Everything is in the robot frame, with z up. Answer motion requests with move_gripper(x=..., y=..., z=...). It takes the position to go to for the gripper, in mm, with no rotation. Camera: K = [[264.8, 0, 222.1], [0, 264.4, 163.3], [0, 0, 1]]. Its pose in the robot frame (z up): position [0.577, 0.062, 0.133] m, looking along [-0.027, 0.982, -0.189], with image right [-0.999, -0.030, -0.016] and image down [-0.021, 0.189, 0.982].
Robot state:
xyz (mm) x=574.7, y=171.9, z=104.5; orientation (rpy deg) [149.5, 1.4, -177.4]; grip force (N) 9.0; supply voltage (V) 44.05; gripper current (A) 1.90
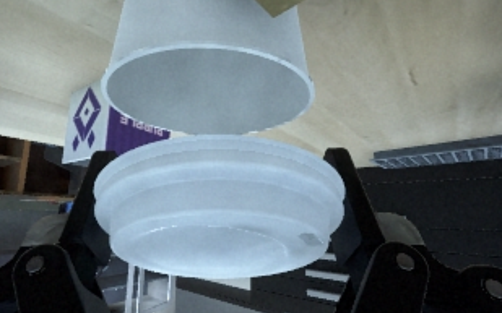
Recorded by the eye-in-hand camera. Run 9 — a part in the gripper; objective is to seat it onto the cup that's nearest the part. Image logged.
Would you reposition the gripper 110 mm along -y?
move_gripper(x=574.7, y=61.9, z=104.5)

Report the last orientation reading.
[149.5, 1.4, -177.4]
